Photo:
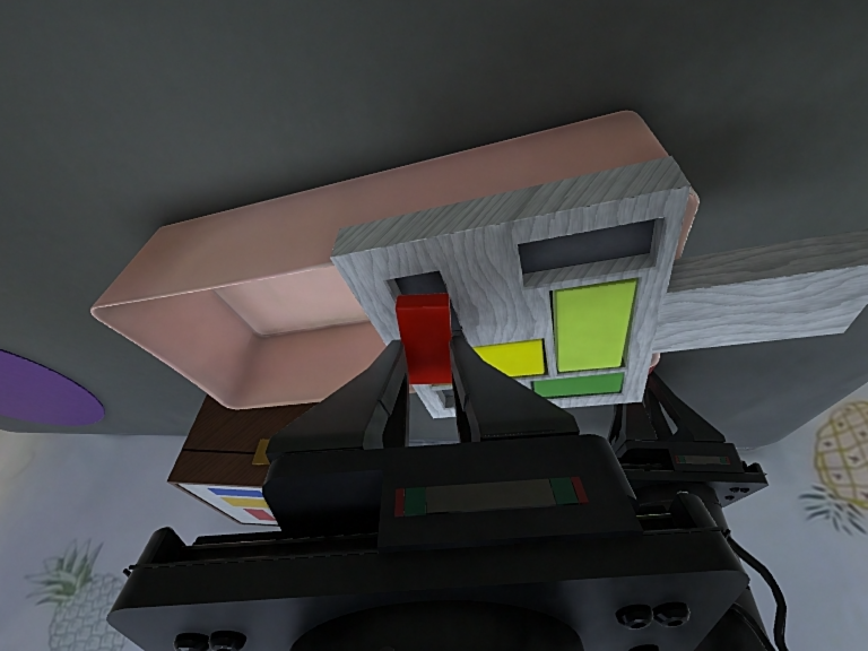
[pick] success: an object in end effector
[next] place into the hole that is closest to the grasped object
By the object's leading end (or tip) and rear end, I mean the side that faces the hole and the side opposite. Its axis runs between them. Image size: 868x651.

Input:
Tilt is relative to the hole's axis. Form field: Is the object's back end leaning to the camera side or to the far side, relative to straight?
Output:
The back end leans 8° to the camera side.

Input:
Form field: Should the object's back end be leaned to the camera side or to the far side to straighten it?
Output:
The back end should be leaned 8° to the far side.

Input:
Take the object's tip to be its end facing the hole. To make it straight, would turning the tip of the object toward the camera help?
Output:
Yes

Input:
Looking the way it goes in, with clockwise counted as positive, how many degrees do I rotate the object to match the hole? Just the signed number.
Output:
-12

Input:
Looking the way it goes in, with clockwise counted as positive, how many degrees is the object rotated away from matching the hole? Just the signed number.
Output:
+12
